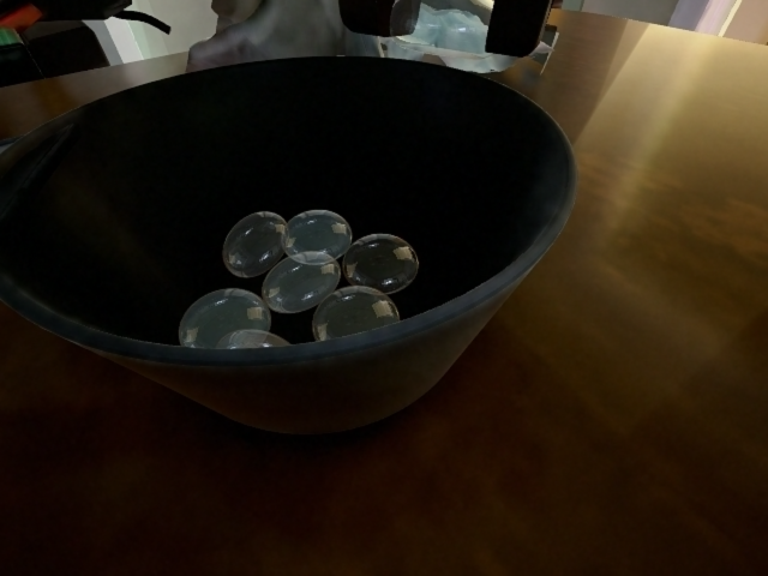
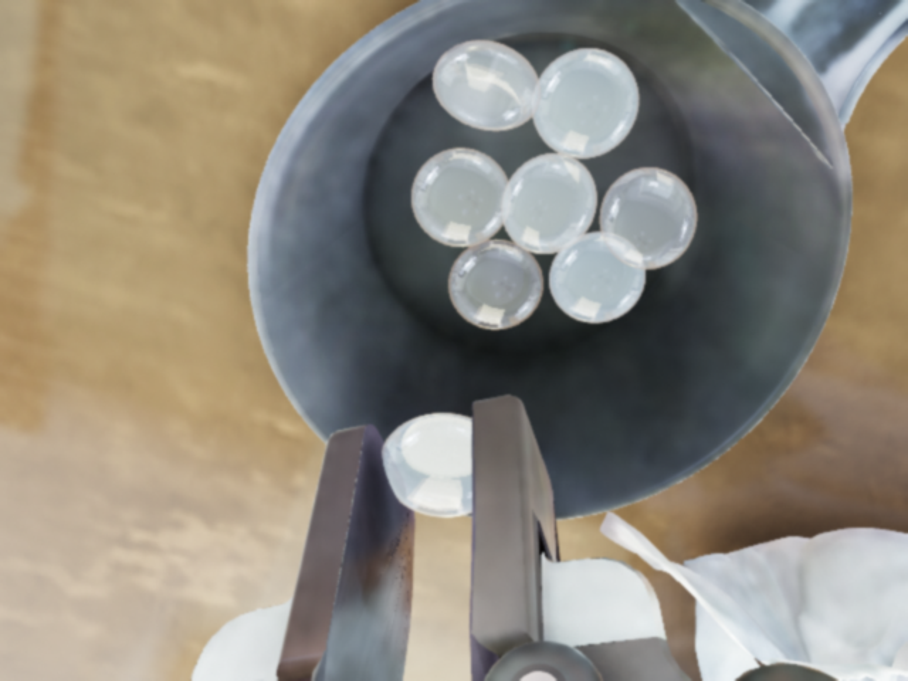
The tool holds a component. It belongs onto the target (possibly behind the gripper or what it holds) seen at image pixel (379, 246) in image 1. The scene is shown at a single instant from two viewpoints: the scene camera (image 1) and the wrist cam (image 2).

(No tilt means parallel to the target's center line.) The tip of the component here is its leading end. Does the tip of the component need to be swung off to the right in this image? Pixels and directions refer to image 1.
Yes.
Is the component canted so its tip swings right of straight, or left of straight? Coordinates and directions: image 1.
Left
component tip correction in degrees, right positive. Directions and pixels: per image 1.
7
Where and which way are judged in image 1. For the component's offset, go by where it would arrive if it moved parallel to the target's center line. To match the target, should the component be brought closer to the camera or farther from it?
Closer
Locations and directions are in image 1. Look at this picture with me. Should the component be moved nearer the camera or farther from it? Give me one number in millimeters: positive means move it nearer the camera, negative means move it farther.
+1.4 mm
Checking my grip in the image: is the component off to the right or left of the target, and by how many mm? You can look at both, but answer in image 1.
Right, 11.0 mm
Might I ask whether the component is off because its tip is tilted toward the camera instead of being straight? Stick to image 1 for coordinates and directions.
Yes
